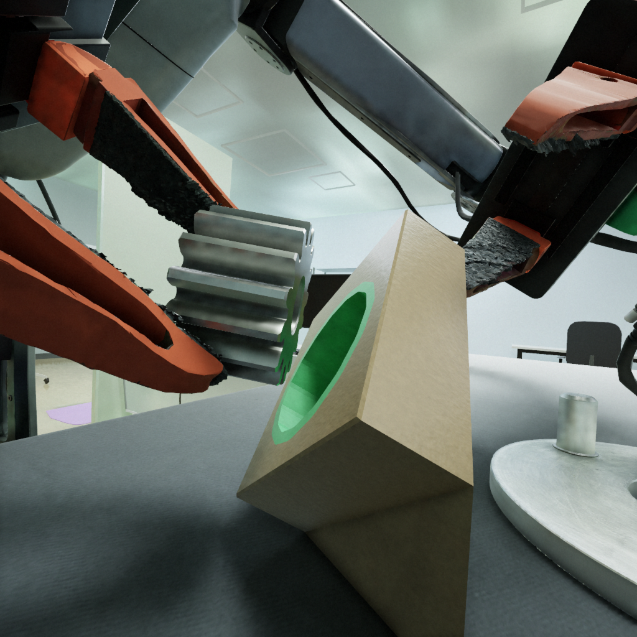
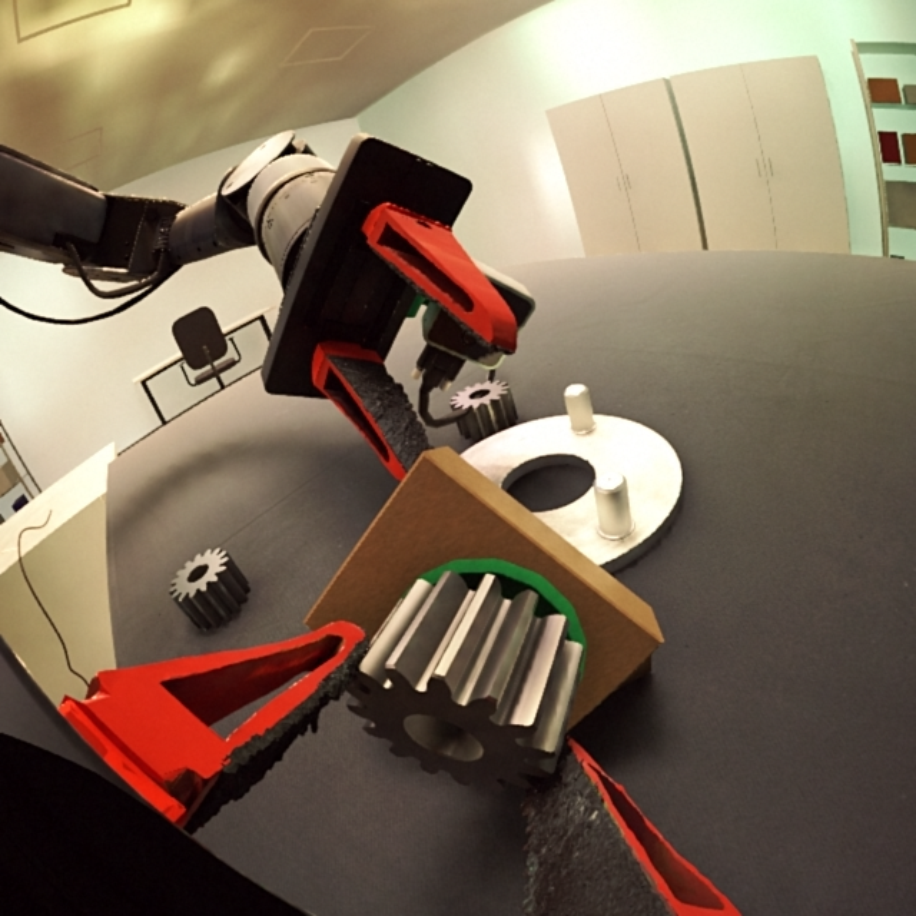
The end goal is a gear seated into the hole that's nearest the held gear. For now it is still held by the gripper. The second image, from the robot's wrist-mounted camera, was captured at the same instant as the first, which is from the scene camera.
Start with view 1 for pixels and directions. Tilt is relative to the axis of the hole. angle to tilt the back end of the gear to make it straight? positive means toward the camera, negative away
+14°
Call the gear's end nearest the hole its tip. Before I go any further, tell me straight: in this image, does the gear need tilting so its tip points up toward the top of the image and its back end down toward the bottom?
No
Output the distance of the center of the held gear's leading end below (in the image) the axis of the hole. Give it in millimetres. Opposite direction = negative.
-8.9
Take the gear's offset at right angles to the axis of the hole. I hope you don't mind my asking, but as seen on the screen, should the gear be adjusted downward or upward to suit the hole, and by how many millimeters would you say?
Downward, 8.9 mm
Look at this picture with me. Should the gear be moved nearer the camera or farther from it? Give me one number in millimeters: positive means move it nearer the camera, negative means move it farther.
-4.8 mm
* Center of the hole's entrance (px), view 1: (320, 357)
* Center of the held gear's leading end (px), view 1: (298, 305)
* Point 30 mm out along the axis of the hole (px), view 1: (225, 300)
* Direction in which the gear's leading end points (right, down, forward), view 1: [0.98, 0.19, -0.06]
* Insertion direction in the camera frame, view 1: [0.84, 0.52, 0.16]
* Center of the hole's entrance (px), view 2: (484, 653)
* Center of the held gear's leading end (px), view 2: (487, 644)
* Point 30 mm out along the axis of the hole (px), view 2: (454, 721)
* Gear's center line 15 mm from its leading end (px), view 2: (462, 697)
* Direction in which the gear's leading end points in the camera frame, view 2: [0.37, -0.45, 0.82]
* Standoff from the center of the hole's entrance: 13.3 mm
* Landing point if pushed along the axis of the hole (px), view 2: (497, 619)
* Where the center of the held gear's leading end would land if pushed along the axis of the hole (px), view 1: (340, 331)
